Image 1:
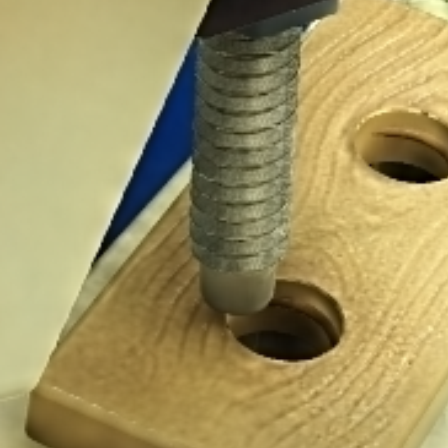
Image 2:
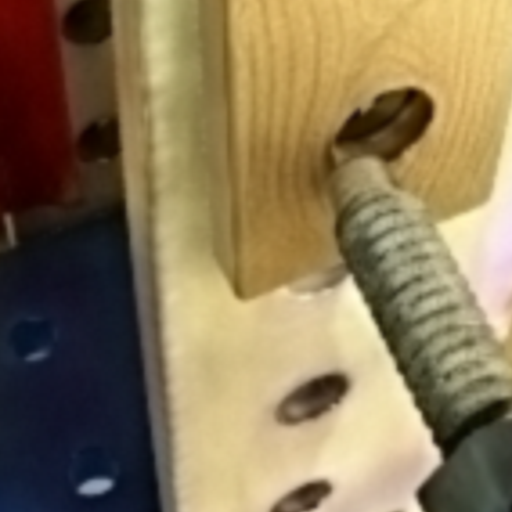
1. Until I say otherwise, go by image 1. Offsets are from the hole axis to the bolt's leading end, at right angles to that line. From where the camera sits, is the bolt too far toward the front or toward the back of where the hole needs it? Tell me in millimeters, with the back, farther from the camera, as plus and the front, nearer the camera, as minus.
-0.8 mm

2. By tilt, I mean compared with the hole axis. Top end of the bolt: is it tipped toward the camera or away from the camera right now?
away

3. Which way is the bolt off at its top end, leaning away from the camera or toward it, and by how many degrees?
Away from the camera, 5°

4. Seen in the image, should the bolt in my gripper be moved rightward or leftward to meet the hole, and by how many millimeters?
Rightward, 5.9 mm

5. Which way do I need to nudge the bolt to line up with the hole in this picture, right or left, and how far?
Right, 5.9 mm

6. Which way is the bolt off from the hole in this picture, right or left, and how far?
Left, 5.9 mm

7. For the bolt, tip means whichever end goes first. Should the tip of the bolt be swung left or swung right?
It should be swung left.
